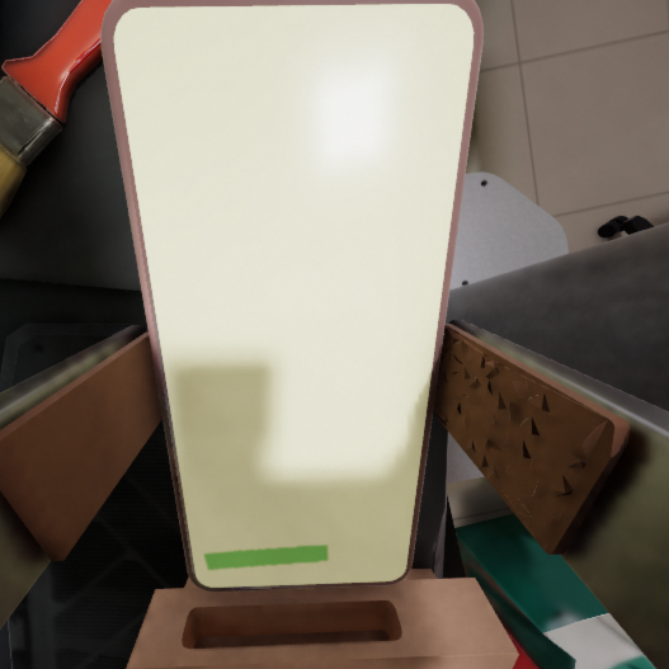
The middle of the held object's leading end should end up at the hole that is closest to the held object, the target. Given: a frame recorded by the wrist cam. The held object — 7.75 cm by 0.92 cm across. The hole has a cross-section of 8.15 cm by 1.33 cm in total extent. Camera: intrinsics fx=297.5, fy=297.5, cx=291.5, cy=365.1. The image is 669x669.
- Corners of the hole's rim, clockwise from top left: [189, 607], [392, 599], [405, 640], [178, 649]
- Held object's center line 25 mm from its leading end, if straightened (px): [299, 530]
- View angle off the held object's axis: 36.7 deg
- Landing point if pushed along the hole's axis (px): [299, 615]
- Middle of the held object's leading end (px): [299, 579]

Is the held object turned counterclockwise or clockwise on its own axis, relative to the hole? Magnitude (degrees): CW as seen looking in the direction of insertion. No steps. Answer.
0.5 deg clockwise

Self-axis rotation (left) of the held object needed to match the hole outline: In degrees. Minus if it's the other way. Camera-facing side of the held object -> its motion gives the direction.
-0.5
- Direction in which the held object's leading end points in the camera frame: [0.02, 0.95, 0.30]

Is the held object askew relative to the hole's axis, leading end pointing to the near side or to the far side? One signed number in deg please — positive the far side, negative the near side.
-4.5

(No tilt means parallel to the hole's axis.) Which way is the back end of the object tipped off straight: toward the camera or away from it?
The back end is tipped away from the camera.

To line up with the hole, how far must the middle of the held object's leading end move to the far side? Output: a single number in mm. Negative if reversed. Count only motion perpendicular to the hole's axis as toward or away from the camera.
-2

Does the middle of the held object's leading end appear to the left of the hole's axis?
No

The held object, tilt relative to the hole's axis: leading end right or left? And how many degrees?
0.5 deg right

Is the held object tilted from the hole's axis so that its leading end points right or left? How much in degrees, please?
0.5 deg right
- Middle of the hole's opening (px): [292, 623]
